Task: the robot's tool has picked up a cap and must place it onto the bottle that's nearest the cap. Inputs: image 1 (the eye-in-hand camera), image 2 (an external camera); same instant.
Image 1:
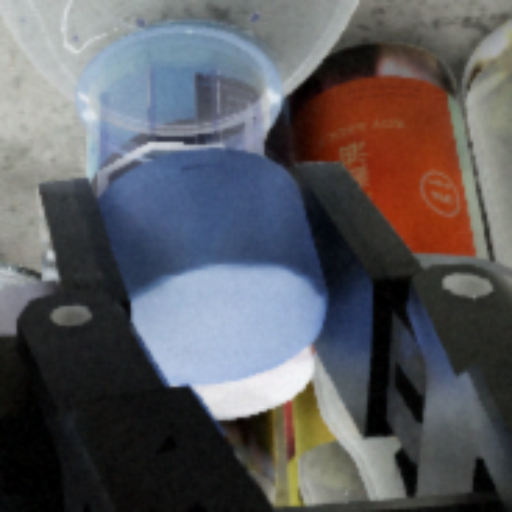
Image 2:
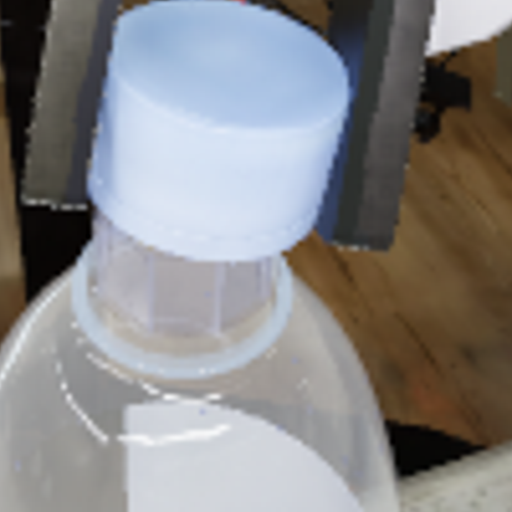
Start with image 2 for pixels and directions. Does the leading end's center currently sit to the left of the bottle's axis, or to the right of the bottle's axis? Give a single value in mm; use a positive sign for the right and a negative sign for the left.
2.1
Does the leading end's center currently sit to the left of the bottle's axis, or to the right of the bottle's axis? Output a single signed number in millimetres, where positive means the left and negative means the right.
-2.1
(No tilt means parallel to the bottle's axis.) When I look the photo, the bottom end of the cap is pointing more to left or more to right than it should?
left
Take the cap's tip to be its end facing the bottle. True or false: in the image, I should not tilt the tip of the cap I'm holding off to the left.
True
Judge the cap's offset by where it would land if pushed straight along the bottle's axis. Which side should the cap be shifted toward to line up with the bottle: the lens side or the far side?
the far side
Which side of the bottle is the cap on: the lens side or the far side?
the lens side
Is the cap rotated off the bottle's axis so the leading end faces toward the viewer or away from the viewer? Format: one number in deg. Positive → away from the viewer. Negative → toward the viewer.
-5
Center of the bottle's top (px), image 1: (179, 194)
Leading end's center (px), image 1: (193, 220)
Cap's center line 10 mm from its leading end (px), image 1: (205, 277)
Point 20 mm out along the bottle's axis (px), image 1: (180, 316)
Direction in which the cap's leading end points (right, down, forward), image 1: [-0.06, -0.76, 0.65]
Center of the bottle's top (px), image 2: (185, 195)
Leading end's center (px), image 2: (202, 181)
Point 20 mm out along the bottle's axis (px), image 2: (189, 70)
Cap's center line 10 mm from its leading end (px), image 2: (216, 116)
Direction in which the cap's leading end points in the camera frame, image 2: [-0.17, 0.79, 0.58]
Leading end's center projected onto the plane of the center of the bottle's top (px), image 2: (201, 201)
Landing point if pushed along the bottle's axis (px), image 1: (192, 199)
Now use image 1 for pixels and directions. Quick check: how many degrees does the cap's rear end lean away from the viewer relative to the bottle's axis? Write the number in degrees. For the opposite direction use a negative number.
-4
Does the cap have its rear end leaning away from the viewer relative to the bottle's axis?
No
